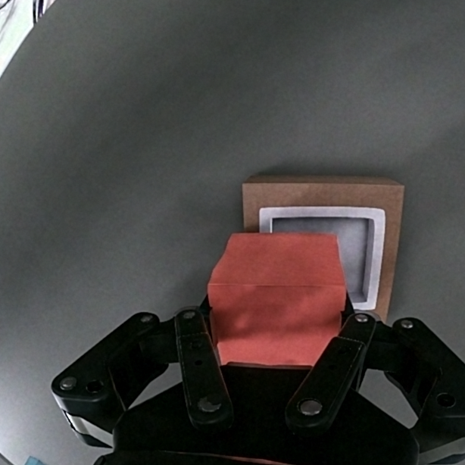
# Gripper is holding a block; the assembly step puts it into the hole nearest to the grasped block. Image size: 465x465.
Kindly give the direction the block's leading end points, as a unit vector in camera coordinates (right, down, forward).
[0.01, -0.36, 0.93]

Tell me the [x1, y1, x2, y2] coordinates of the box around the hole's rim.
[269, 216, 376, 303]

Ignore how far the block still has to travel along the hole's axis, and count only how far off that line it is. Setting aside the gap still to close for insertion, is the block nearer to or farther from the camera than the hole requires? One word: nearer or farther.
farther

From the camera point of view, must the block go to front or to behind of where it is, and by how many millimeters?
To front, 5 mm

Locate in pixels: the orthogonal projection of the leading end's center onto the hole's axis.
x=323, y=267

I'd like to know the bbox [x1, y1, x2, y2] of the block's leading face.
[230, 231, 340, 315]

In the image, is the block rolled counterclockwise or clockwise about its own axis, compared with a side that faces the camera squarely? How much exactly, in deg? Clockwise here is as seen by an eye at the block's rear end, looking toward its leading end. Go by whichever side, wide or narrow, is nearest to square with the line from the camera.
Counterclockwise, 4°

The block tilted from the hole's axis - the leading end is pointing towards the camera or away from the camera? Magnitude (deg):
Towards, 2°

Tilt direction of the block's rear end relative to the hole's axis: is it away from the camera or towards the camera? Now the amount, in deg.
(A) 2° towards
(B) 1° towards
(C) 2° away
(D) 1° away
C

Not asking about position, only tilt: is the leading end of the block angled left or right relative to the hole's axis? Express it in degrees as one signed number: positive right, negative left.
+1

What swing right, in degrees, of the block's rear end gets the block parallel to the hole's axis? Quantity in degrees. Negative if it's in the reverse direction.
+1

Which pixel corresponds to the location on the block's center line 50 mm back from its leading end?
x=281, y=327

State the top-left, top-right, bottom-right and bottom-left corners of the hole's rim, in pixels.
x=269, y=216, x=376, y=217, x=367, y=302, x=271, y=303

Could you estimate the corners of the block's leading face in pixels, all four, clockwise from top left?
x=230, y=231, x=340, y=232, x=333, y=315, x=238, y=314

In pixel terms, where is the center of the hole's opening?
x=322, y=263

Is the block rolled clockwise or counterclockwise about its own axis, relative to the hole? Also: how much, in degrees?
0°

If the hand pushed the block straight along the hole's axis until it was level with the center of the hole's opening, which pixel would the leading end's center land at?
x=285, y=272
